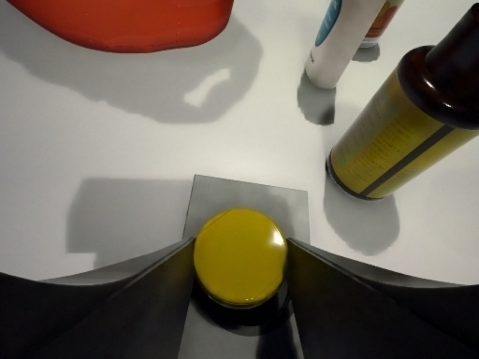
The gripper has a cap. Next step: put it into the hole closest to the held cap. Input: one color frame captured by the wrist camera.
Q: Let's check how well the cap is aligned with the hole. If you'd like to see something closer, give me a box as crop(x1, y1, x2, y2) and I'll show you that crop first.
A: crop(160, 159, 360, 359)
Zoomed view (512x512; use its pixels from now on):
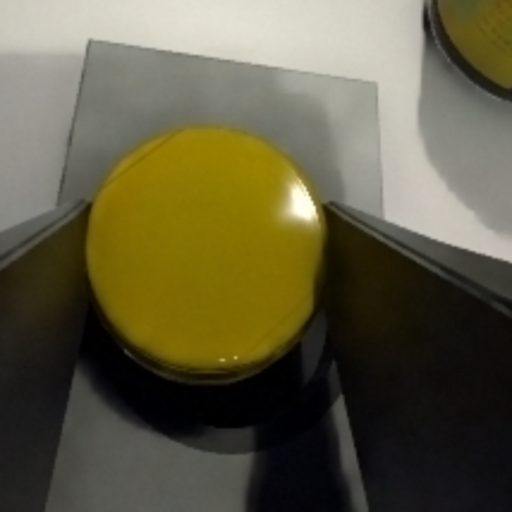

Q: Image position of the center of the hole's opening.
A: (229, 292)

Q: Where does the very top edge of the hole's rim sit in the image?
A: (227, 178)

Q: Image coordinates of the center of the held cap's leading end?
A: (205, 261)

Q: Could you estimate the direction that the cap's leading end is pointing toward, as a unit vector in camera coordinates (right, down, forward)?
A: [-0.03, 0.53, 0.85]

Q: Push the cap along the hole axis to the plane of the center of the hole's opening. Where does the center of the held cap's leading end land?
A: (201, 266)

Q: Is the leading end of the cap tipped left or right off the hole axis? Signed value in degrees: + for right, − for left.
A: 8

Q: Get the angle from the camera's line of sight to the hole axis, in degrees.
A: 15°

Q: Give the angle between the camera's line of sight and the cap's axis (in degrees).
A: 15°

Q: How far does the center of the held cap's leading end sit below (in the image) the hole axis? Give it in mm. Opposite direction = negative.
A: -4.5

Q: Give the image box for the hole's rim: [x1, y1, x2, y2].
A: [110, 178, 344, 427]

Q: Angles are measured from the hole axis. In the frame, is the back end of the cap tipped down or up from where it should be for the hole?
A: up

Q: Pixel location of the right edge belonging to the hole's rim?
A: (344, 296)

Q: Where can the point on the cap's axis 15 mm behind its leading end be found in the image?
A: (207, 235)

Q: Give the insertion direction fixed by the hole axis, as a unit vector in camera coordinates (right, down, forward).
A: [-0.16, 0.49, 0.86]

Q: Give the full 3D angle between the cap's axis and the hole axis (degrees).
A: 8°
